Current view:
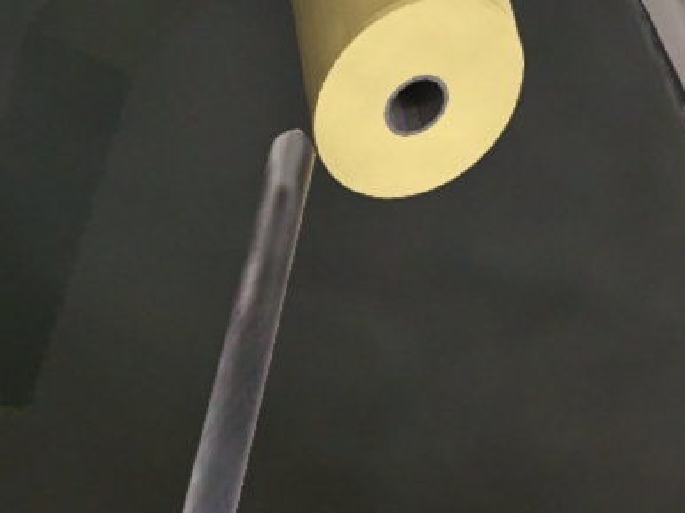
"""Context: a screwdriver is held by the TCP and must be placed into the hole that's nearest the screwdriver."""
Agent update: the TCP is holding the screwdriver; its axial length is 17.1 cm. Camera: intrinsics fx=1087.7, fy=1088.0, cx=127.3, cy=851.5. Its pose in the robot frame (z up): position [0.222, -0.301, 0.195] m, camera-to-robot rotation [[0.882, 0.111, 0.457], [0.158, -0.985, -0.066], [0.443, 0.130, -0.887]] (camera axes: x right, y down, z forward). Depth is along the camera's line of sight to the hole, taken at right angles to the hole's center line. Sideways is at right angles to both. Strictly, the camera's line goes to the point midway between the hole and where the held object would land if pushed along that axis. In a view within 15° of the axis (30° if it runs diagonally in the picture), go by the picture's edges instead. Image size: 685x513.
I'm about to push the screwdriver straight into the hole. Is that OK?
No. Tilt the screwdriver's tail end 13.7 deg to the right and 6.1 deg away from the viewer, pivoting on its leading end. Move the screwdriver 9.8 mm to the right and 6.0 mm away from the viewer. Then slide it straight in.
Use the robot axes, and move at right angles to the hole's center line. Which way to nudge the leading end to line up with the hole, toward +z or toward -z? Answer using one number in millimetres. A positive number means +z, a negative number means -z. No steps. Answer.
2.9
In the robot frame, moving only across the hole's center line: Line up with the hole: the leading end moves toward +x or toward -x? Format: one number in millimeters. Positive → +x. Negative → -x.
11.0
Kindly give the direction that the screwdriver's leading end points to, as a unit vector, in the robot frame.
[0.23, 0.91, -0.33]
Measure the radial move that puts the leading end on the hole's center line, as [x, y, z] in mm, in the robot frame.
[11.0, 1.5, 2.9]
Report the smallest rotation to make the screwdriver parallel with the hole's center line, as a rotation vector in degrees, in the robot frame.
[-6, 6, 12]
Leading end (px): (297, 129)
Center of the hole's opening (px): (416, 106)
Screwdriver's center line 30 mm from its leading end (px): (236, 409)
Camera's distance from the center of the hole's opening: 11.7 cm
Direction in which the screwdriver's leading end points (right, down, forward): [0.20, -0.92, 0.34]
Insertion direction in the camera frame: [-0.06, -0.94, 0.34]
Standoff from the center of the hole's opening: 5.2 mm
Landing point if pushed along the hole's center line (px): (291, 85)
